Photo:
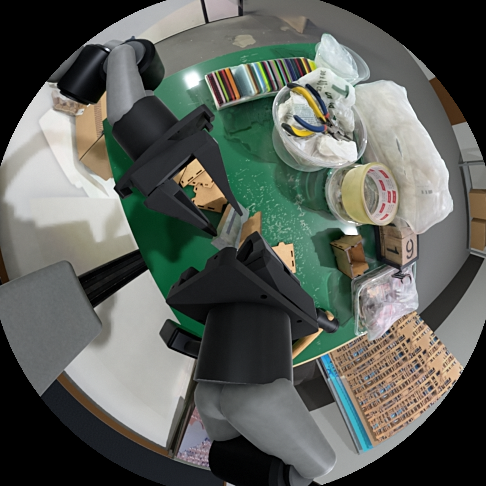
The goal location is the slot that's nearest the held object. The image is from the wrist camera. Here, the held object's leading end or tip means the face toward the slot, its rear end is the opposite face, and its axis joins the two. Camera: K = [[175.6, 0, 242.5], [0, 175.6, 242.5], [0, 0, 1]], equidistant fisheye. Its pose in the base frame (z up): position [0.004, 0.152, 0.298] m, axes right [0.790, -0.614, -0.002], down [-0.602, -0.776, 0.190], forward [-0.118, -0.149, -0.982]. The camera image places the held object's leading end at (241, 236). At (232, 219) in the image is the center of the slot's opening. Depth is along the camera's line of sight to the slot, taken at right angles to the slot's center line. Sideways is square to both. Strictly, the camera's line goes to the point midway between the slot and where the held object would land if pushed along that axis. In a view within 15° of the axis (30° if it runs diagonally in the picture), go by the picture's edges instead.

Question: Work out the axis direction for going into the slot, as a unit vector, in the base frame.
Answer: [-0.88, 0.00, -0.47]

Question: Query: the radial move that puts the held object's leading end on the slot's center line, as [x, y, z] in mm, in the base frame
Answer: [8.9, 22.9, -16.7]

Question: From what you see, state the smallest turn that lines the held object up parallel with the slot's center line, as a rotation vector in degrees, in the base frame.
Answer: [0, -6, 0]

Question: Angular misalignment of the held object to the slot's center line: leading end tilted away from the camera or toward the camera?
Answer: Toward
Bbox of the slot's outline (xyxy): [226, 206, 238, 235]
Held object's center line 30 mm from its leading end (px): (260, 223)
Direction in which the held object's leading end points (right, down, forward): [-0.73, 0.48, 0.49]
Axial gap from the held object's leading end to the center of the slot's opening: 6.5 mm
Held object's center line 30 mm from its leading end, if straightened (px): (259, 224)
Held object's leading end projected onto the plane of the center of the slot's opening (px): (237, 239)
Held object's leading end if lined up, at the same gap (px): (236, 216)
